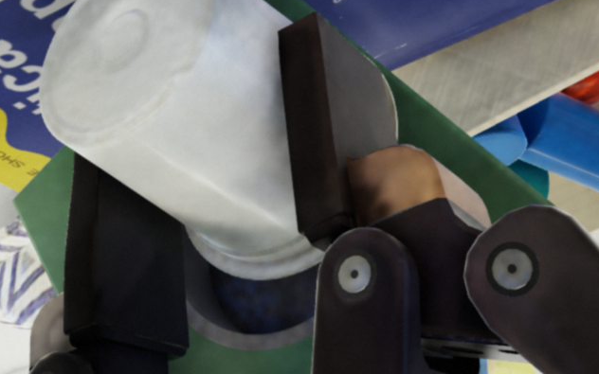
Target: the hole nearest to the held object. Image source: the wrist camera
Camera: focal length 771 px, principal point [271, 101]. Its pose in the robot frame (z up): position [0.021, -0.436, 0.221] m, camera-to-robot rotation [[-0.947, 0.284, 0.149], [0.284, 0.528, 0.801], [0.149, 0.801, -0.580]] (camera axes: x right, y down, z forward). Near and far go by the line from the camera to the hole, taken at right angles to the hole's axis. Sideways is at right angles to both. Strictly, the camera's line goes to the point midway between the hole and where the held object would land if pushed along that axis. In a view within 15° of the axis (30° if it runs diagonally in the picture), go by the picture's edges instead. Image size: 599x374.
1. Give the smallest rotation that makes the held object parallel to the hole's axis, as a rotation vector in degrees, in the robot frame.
[-2, 0, -4]
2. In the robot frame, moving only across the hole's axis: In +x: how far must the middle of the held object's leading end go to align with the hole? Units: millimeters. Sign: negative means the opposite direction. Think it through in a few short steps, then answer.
Move down in the image ≈ 10.9 mm, along [0.78, 0.19, 0.60]
Move away from the camera ≈ 4.5 mm, along [0.58, 0.14, -0.80]
x: 10.9 × 0.78 + 4.5 × 0.58 = 11.1 mm
Answer: 11.1
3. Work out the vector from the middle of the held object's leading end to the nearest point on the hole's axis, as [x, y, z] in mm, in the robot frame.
[11.1, 2.7, 2.9]
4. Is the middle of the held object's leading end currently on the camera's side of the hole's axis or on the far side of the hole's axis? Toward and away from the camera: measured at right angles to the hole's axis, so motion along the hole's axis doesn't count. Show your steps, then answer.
Leading end at [281, 153], hole at [267, 210]
Gap along the axis ≈ 13.4 mm
Pushed straight in, it lands at [312, 178]
Its miss has a component of 17.3 px towards the camera
Scale that way ≈ 3.84 px/mm
Offset = 17.3 / 3.84 = 4.5 mm
Answer: camera's side
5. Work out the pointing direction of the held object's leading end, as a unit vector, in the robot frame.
[-0.30, 0.95, 0.03]
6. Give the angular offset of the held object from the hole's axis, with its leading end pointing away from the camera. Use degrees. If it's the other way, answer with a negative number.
-4
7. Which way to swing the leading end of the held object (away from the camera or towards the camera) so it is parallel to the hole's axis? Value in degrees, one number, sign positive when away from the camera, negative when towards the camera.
4
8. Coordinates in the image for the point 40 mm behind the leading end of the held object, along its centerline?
[143, 53]
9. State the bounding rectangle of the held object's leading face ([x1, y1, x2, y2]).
[181, 41, 398, 280]
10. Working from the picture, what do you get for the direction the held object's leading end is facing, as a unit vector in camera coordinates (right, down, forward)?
[0.56, 0.45, 0.70]
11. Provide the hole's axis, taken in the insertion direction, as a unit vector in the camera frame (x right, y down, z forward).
[0.50, 0.45, 0.74]
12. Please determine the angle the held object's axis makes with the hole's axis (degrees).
4 degrees
